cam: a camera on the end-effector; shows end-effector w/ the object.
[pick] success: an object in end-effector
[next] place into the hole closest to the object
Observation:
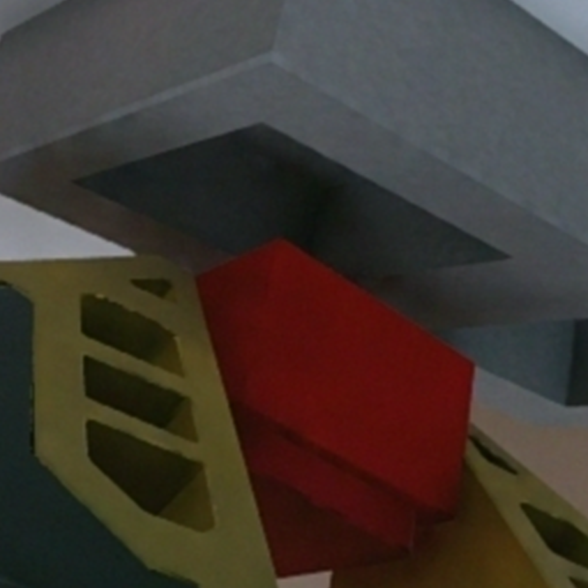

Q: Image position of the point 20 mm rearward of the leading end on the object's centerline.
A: [258, 493]

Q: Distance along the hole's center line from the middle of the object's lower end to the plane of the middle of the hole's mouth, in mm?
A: 9.3 mm

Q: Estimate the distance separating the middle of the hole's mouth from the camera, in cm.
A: 13.7 cm

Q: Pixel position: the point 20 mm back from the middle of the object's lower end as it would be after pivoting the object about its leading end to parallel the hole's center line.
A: [257, 503]

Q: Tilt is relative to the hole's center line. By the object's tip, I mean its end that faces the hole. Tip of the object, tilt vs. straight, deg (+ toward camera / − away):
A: -13°

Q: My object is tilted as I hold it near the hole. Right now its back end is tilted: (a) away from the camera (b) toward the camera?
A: b

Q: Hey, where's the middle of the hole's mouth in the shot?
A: [285, 218]

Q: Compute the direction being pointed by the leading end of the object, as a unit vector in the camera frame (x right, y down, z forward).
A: [0.19, -0.78, 0.59]

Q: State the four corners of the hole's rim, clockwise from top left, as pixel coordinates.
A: [69, 181], [262, 121], [515, 258], [302, 287]

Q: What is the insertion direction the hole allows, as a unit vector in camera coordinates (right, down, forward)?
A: [0.21, -0.89, 0.40]

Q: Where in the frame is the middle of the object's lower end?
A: [293, 335]

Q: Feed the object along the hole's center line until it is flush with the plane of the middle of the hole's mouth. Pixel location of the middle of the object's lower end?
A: [309, 264]

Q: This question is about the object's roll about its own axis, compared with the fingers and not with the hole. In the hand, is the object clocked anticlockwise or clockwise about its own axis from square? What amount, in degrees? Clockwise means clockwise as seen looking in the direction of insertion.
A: Clockwise, 8 degrees

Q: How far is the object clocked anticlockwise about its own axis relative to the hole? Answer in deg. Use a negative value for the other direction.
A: 2

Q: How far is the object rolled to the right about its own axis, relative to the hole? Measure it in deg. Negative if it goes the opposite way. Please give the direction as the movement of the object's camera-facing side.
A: -2

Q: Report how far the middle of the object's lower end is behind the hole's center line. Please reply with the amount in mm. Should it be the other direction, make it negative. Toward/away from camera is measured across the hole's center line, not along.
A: 14.8

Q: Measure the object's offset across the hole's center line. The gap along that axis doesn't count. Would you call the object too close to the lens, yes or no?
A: No
